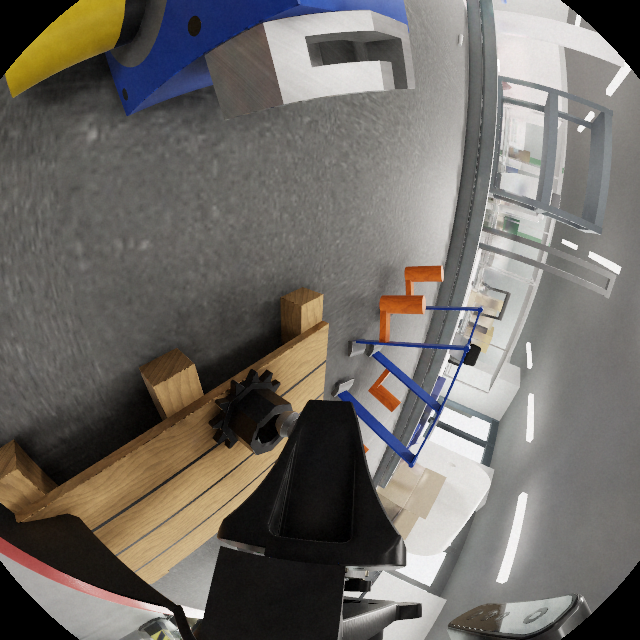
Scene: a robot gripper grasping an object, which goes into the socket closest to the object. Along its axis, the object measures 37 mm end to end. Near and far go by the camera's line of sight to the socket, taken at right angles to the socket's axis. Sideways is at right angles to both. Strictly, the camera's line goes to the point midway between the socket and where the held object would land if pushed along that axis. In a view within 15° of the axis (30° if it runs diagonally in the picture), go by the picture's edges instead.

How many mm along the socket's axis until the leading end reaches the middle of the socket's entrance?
6 mm
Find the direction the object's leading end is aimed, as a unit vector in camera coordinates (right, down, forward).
[-0.81, -0.32, 0.50]
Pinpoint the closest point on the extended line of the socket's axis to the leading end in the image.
(279, 436)
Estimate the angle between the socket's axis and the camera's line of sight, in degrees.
63°
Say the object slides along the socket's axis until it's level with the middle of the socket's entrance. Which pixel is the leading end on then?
(273, 413)
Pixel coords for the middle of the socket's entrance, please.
(271, 430)
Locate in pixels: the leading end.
(281, 419)
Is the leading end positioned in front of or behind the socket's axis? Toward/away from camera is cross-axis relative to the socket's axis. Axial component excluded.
In front
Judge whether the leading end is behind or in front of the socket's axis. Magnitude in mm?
In front, 10 mm
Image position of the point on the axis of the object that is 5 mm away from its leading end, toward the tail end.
(288, 424)
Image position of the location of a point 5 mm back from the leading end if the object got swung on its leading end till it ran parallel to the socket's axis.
(288, 424)
